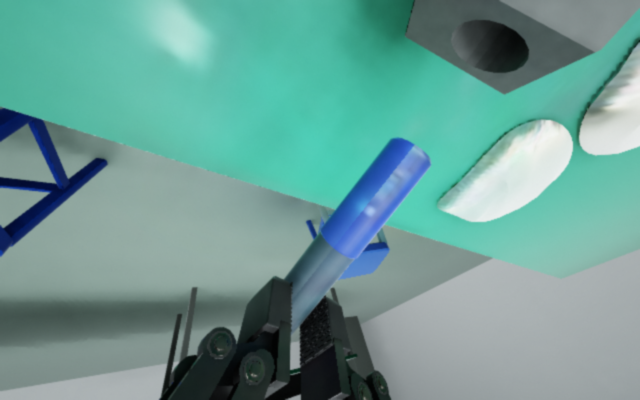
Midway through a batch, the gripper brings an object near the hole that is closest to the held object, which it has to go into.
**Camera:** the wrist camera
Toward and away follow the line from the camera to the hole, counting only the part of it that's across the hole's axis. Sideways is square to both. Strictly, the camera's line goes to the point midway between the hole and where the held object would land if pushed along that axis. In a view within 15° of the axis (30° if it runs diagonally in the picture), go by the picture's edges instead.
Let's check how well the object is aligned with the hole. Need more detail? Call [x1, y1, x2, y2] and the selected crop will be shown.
[250, 0, 590, 340]
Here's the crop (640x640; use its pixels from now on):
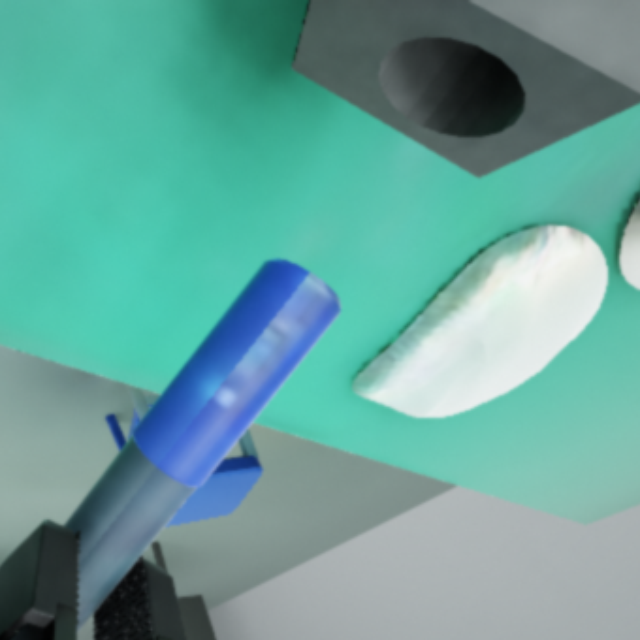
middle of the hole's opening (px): [444, 92]
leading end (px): [304, 282]
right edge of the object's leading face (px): [344, 308]
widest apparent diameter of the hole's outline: 150 px
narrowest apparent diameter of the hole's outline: 94 px
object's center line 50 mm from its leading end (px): [144, 484]
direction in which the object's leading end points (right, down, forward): [0.58, -0.79, -0.18]
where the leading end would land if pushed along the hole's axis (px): [435, 109]
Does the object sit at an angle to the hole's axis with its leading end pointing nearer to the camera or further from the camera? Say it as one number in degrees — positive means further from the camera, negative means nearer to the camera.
+8
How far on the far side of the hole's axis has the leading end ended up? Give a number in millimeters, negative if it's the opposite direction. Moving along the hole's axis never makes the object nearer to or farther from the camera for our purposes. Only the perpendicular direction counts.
+4.5
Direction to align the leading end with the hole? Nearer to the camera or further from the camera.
nearer
